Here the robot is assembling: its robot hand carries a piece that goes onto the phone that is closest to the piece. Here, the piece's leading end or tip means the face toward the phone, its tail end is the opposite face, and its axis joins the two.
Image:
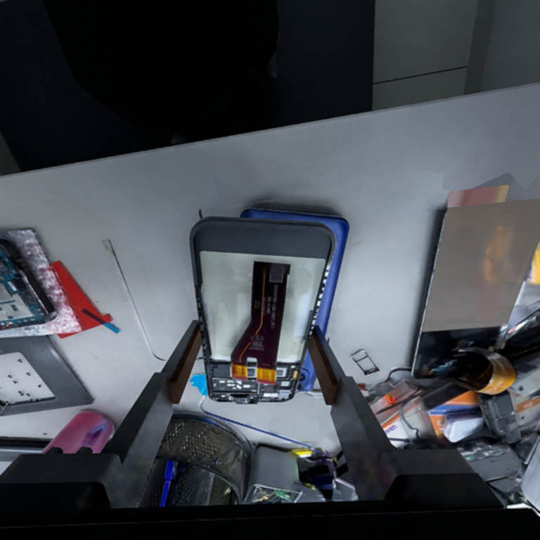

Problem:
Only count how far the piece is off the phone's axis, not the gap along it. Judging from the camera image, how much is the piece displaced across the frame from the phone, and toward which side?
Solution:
20 mm toward the left
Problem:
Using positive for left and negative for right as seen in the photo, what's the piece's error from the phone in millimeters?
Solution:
+20 mm
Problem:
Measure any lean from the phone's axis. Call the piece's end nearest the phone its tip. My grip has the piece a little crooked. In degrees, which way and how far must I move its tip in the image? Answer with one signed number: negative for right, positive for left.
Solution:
-2.7°
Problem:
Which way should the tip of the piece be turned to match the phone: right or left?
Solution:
Right
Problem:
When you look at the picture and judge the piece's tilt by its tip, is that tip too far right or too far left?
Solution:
The tip is too far left.
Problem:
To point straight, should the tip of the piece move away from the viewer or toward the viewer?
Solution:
away
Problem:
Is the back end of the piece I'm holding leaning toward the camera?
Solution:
No.
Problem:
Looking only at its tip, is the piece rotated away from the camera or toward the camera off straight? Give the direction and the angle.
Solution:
Toward the camera, 10.0°
